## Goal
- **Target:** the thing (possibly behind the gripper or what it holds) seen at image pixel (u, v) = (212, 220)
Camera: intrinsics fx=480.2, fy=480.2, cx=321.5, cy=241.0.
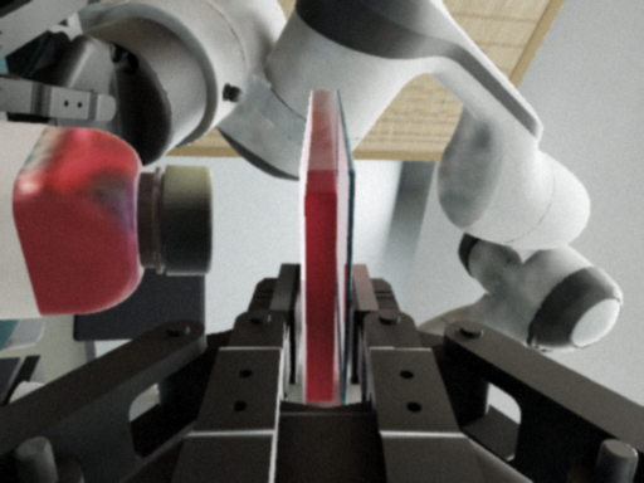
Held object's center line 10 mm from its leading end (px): (333, 226)
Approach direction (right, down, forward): [-0.97, 0.00, -0.26]
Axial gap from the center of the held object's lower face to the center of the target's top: 37.1 mm
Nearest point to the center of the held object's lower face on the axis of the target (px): (302, 222)
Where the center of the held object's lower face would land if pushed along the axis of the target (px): (213, 225)

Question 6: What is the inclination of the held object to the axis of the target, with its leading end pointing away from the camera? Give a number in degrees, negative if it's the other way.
+15

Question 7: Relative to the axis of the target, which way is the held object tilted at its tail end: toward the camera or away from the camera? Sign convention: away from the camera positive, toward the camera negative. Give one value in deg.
-15

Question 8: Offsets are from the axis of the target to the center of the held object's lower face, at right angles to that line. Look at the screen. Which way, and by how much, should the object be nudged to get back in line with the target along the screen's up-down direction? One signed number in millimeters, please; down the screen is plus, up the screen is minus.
-1.7 mm

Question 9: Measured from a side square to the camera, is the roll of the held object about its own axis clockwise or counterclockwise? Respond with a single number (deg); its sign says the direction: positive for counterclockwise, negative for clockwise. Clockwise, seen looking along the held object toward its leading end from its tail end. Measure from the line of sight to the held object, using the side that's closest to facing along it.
+24
